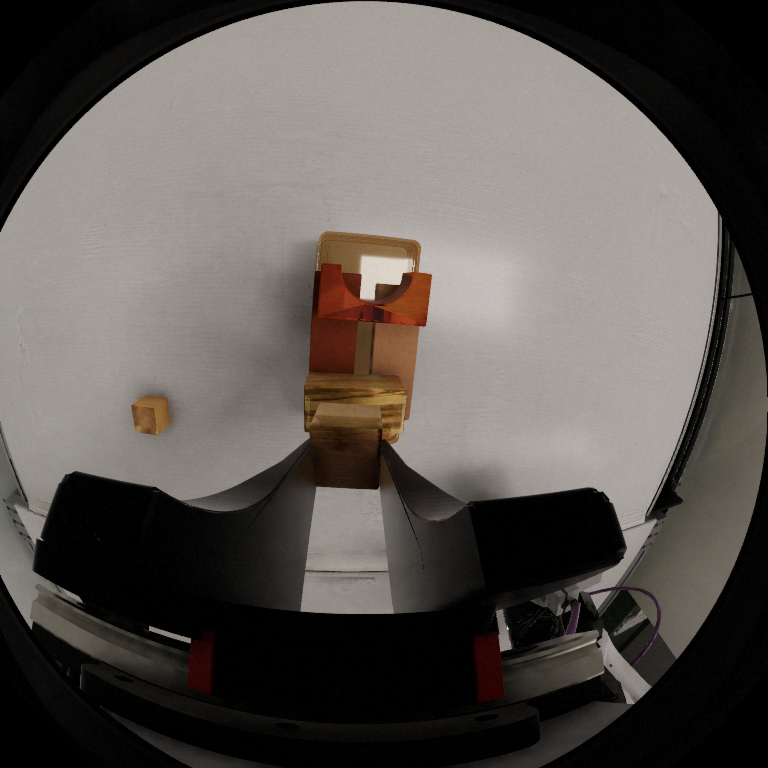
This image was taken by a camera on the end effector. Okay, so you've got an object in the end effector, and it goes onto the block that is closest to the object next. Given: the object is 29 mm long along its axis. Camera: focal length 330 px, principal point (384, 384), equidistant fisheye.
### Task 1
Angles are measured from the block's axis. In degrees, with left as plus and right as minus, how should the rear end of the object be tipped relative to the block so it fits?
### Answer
-5°
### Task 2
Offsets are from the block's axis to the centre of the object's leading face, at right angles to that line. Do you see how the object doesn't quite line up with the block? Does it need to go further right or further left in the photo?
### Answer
It needs to go further right.
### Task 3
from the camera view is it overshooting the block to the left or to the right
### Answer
to the left
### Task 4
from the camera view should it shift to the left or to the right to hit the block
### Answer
to the right
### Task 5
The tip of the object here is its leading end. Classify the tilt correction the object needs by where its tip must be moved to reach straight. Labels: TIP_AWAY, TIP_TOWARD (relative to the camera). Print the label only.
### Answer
TIP_TOWARD
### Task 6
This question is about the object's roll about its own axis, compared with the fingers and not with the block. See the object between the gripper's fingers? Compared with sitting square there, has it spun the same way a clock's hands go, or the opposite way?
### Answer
It has spun the same way as a clock's hands, by 2°.
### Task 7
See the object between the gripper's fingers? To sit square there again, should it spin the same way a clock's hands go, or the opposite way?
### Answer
It should spin the opposite way to a clock's hands, by 2°.
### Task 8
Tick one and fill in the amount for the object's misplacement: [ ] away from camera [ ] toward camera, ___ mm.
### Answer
Toward camera, 2.7 mm
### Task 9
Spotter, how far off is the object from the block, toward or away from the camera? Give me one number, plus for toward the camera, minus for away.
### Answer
+2.7 mm
